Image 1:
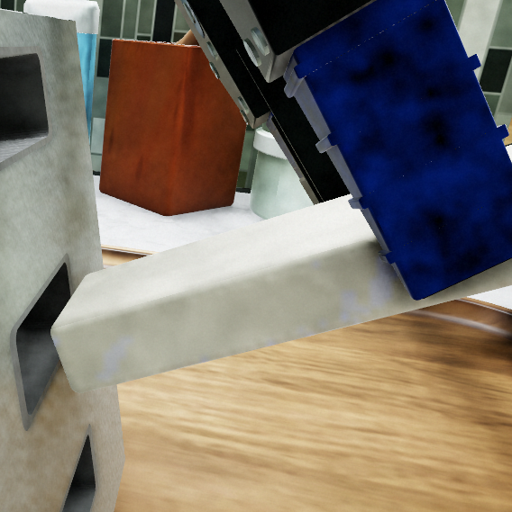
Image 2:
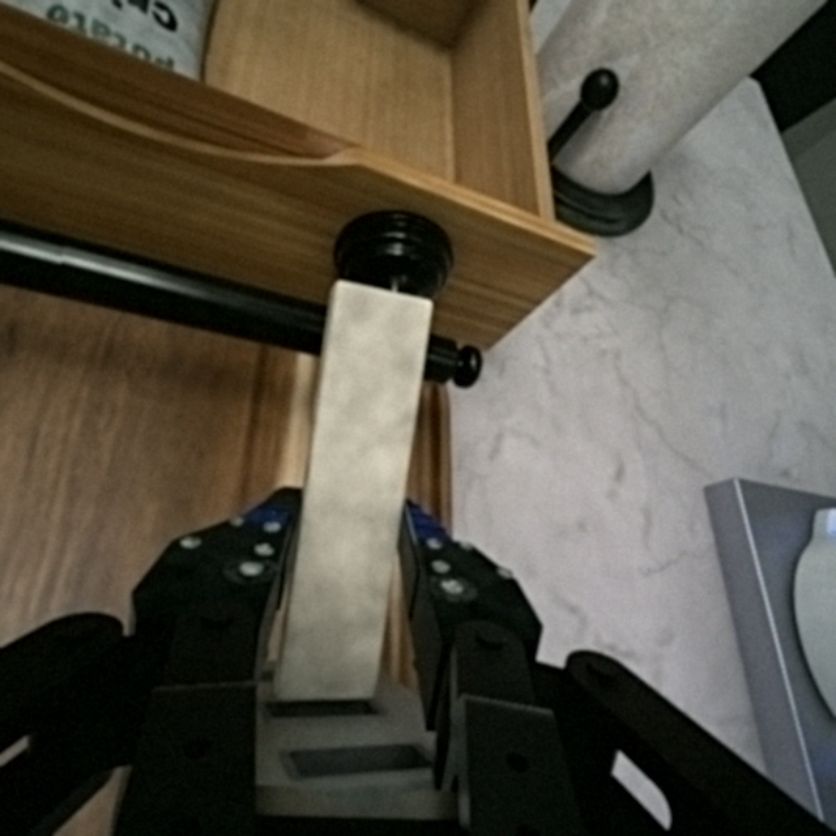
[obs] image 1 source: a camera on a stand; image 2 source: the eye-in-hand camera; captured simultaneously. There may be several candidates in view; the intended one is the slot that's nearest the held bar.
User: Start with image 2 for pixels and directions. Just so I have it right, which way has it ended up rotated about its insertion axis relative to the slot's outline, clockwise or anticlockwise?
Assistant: Clockwise

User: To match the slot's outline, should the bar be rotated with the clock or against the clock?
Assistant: against

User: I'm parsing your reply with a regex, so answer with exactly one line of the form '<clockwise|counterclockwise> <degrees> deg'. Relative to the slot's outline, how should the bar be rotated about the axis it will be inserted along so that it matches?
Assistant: counterclockwise 4.6 deg

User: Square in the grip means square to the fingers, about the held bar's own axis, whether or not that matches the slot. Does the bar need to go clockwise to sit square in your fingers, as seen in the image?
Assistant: Yes

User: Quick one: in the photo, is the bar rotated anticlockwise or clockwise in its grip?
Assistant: It's rotated anticlockwise in its grip.

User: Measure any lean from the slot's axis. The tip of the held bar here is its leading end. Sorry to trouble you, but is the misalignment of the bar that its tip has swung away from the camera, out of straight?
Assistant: Yes
